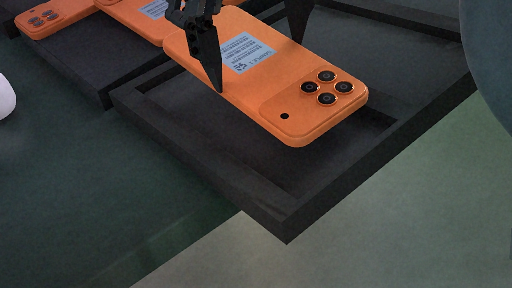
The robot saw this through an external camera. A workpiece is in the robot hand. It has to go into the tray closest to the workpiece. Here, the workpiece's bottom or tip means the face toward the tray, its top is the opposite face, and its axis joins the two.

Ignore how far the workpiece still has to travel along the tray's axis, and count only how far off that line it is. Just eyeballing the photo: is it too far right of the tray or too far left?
It's too far right.
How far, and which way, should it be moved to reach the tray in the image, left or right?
12 mm left
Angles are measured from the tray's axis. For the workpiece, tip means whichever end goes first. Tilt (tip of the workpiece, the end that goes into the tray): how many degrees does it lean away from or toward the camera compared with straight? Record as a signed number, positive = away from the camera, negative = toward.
9.6°
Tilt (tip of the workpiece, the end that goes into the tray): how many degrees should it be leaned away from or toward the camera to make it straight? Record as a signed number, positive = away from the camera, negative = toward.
-9.6°
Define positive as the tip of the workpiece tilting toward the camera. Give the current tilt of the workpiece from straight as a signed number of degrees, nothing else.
-9.6
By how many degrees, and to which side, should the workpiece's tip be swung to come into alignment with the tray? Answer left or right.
6.0 degrees, right
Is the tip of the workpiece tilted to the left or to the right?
The tip is tilted to the left.
